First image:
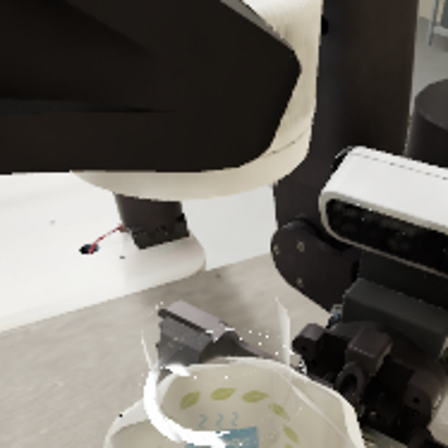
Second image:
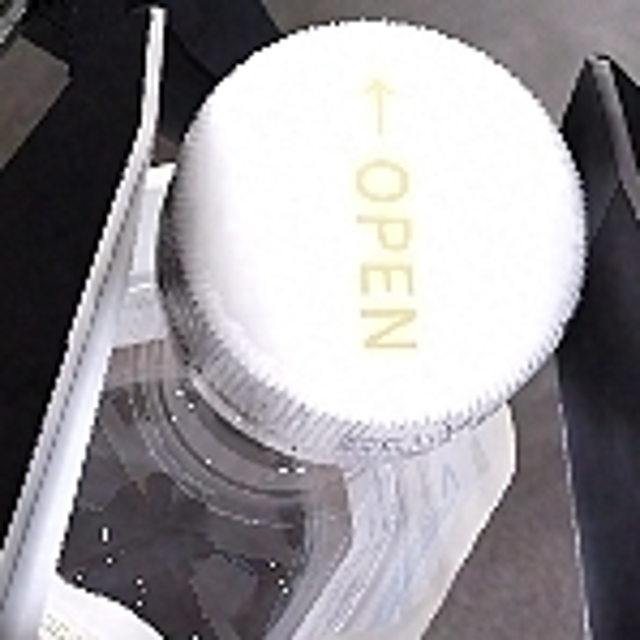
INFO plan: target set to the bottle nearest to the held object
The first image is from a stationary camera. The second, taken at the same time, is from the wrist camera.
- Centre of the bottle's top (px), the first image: (216, 325)
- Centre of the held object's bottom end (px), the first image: (186, 138)
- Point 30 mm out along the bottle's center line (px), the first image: (189, 134)
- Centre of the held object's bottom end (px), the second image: (348, 272)
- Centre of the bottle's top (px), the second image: (304, 339)
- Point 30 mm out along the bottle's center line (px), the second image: (359, 262)
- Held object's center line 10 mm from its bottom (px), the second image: (374, 232)
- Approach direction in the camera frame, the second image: [-0.18, 0.34, 0.92]
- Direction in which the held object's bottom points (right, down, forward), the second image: [-0.20, 0.39, 0.90]
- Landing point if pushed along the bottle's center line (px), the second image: (296, 346)
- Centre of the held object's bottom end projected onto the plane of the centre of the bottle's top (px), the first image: (212, 322)

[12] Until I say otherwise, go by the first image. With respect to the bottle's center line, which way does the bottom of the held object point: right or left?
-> Left

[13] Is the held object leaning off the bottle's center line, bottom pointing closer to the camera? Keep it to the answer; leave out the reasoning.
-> No

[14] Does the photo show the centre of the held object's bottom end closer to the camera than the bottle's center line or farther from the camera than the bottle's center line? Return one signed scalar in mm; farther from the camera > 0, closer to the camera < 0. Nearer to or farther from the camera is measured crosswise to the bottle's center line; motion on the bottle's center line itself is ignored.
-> 0.8

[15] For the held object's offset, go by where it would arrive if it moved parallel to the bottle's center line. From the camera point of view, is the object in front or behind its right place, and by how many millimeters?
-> Behind, 0.8 mm
